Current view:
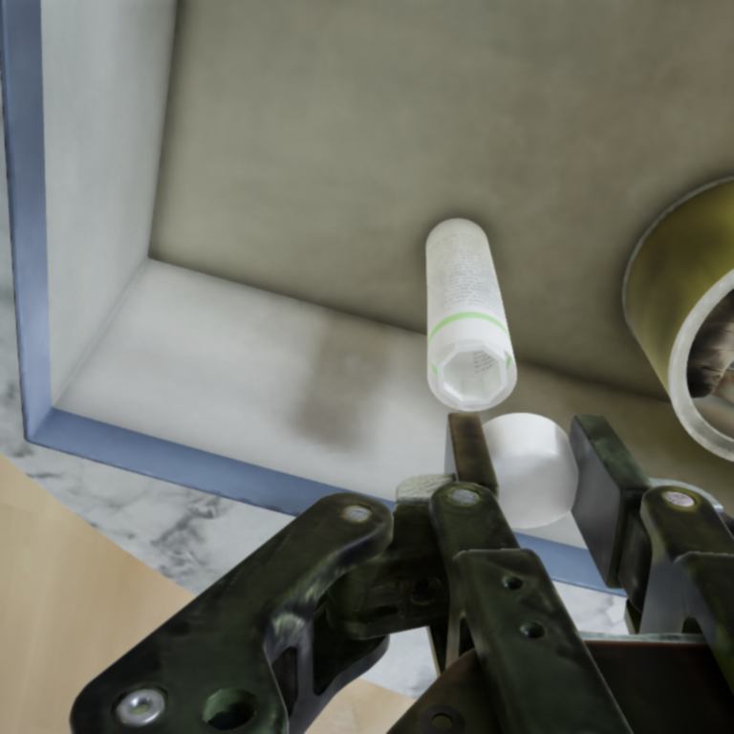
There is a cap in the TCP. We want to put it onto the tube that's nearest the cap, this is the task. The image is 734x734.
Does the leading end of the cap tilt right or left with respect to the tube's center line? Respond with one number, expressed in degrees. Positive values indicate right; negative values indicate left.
-1
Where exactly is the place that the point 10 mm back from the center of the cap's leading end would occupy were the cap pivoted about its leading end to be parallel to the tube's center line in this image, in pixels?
(523,480)
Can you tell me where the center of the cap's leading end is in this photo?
(518,453)
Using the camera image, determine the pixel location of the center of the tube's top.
(472,376)
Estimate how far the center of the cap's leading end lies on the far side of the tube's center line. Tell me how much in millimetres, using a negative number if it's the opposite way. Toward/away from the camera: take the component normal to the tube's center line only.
+7.2
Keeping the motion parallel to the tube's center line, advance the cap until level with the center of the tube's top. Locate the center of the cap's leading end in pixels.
(506,393)
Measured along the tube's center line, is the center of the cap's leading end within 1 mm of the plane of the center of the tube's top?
No
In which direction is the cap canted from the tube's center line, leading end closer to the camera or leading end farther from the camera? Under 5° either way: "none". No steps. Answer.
none
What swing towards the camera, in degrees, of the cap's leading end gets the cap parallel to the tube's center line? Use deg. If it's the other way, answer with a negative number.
+1
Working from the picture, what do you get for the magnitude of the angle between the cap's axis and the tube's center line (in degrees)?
1
